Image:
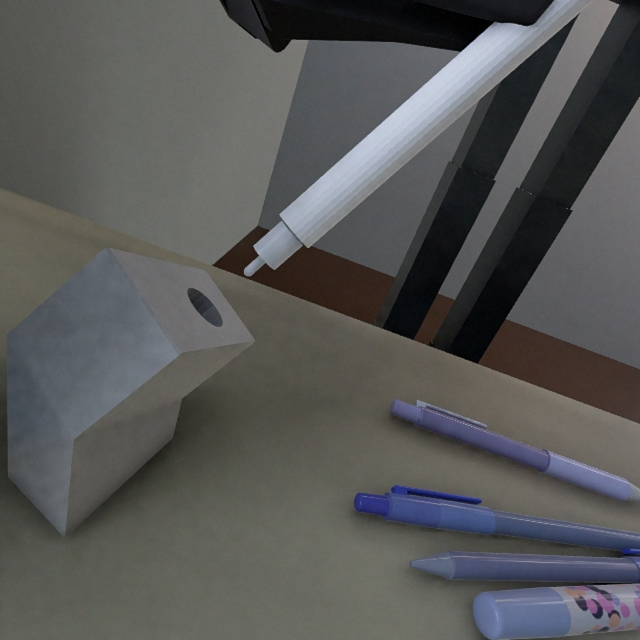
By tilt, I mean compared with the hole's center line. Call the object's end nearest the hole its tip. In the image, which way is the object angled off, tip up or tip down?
Tip down
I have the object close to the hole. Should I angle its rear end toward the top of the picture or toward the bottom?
Bottom
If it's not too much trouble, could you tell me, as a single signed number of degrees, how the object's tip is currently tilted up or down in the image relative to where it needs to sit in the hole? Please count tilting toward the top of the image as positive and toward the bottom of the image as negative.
-2°
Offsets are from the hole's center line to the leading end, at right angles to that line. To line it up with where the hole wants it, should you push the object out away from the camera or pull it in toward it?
Pull in
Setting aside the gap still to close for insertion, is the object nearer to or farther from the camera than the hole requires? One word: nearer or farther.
farther
